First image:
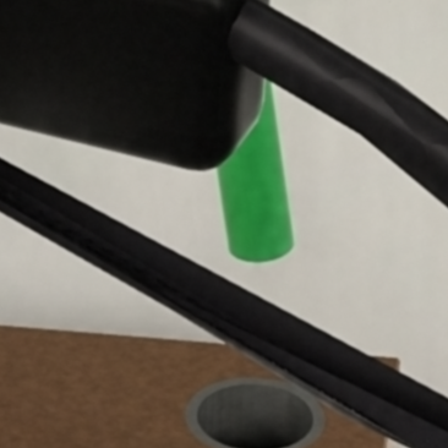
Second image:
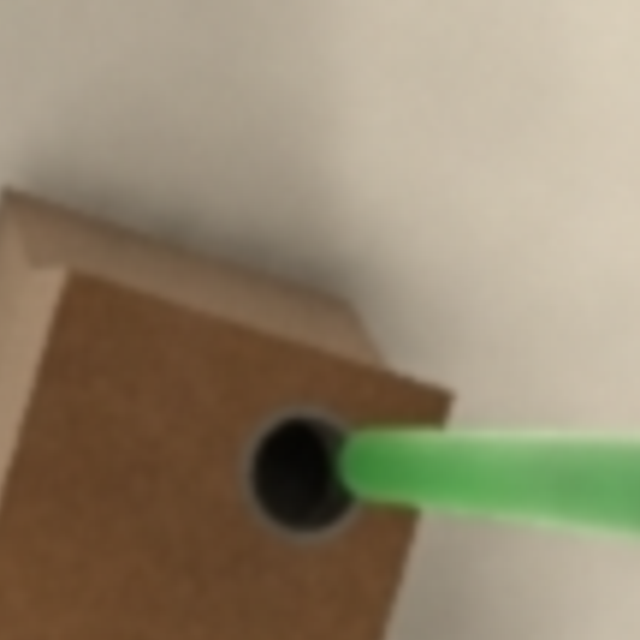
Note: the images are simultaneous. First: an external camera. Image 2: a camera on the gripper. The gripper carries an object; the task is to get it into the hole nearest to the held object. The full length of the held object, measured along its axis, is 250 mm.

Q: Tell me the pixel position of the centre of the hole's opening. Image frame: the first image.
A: (255, 417)
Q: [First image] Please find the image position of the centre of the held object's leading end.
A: (261, 243)
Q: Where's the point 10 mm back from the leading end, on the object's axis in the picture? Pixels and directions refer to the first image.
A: (251, 169)
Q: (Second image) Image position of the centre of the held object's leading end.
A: (373, 463)
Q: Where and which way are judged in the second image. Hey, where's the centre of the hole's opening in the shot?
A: (306, 474)
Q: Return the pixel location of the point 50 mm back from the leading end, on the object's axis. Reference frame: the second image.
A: (483, 475)
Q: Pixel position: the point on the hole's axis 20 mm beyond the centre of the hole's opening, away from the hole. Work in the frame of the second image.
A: (361, 482)
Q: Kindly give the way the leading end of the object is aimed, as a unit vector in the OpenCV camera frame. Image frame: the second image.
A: [-0.29, -0.02, 0.96]
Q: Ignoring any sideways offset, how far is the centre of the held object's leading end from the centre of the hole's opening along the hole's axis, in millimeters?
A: 22.4 mm
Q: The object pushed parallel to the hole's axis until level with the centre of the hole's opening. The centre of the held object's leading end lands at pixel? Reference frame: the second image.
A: (310, 455)
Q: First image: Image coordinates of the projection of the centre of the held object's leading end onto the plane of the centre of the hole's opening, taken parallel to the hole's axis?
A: (256, 406)
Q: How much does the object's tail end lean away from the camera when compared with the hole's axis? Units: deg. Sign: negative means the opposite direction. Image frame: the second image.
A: -7.4
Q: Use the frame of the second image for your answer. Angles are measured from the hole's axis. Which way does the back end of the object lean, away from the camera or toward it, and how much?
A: Toward the camera, 7.4 degrees.
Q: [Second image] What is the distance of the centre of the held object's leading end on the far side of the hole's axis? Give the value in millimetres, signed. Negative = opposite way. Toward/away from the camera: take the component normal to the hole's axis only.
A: 0.2
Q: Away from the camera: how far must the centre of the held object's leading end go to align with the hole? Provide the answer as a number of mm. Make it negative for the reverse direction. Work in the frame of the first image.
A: -2.3
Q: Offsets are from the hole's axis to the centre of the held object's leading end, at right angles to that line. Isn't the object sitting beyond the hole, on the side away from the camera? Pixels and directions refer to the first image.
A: Yes
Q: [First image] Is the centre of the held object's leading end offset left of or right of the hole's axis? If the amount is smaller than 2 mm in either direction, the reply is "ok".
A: ok
